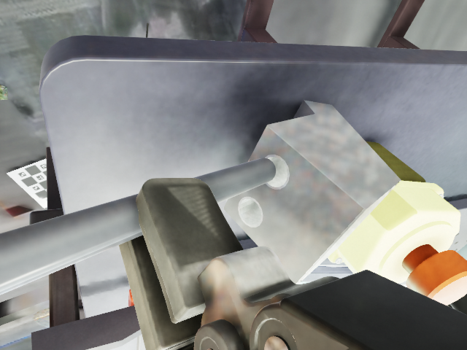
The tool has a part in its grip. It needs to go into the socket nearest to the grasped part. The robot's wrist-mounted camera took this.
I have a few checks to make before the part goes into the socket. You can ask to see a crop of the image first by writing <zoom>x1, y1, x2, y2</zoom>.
<zoom>200, 110, 320, 230</zoom>
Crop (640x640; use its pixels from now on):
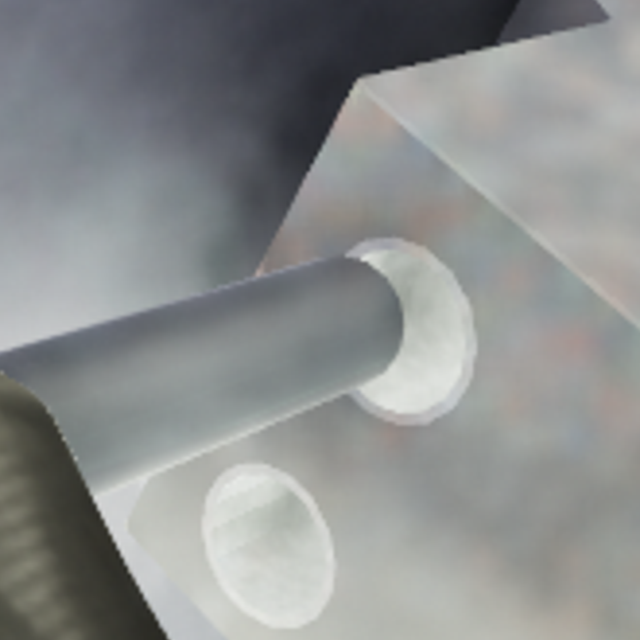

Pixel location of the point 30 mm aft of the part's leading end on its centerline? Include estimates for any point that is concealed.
(151, 393)

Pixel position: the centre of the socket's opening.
(395, 332)

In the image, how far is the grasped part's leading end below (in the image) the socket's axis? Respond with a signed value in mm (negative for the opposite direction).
-2

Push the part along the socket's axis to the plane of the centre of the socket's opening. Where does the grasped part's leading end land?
(390, 305)

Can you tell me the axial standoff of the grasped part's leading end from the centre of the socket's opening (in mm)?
5 mm

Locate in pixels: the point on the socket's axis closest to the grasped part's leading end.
(361, 346)

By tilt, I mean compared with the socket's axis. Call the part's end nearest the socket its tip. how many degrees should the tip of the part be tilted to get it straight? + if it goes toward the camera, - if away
+8°

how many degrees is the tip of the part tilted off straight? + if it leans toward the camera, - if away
-8°

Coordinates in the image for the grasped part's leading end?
(356, 318)

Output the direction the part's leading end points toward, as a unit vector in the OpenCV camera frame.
[0.56, -0.19, 0.80]
